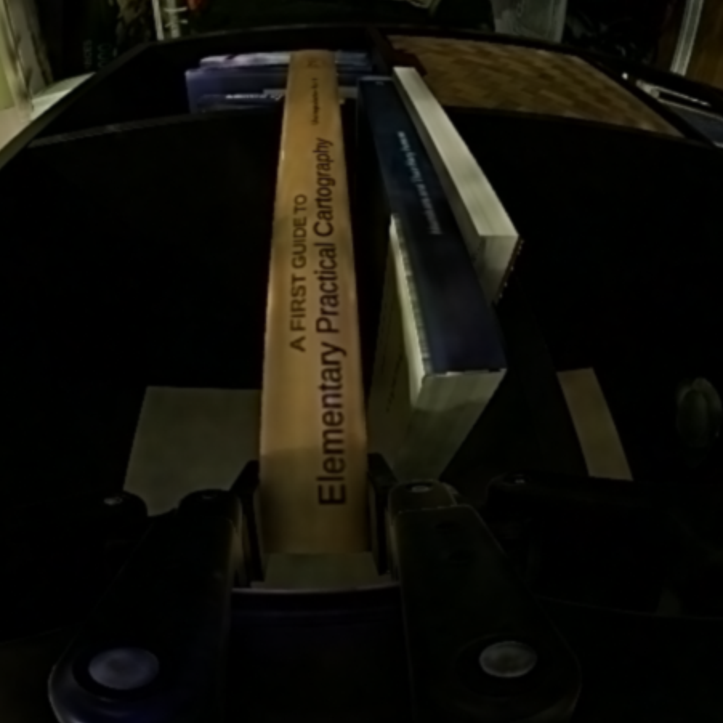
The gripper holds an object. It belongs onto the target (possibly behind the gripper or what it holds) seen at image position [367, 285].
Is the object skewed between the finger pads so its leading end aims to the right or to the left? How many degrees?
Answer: 88° right

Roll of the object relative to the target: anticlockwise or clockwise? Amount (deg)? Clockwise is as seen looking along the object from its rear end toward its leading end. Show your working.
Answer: Across its leading end, its midline runs from [334, 155] to [353, 547]
Matched to the target, that would run from [334, 177] to [356, 544]
So it's rolled about 9° clockwise
=> 9° clockwise

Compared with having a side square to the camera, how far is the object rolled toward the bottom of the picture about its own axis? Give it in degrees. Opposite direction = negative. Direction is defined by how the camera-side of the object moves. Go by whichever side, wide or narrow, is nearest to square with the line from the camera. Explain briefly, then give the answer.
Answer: Across its leading end, its midline runs from [334, 155] to [353, 547]
Square to the camera, that would run from [336, 87] to [346, 512]
So it's rolled about 33° toward the top of the picture
=> -33

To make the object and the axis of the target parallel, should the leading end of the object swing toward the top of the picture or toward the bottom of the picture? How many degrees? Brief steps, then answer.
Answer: Leading end at [343, 300]
20 mm back along its center line: [304, 300]
If it were straight, that would be at [304, 300]
The difference has a component of 0.1 px toward the bottom of the picture
At about 1.91 px/mm, that's 0.1 / 1.91 = 0.1 mm
Its rear end leans asin(0.1 / 20) = 0° that way
=> 0°

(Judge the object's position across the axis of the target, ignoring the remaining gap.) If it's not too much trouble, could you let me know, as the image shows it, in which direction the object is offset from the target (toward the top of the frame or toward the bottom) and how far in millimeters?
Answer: Toward the bottom of the frame, 7.9 mm

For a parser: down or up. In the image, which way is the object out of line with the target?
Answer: down

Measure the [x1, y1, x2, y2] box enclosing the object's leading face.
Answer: [334, 50, 372, 551]

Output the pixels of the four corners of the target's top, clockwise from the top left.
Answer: [357, 75], [422, 375], [371, 520], [352, 260]

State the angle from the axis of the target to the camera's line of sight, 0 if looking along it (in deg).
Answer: 85

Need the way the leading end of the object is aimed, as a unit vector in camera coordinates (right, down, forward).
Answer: [1.00, -0.02, 0.00]

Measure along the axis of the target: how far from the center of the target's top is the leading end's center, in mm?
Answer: 16.1 mm

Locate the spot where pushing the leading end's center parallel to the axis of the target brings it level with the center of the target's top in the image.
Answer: [373, 299]
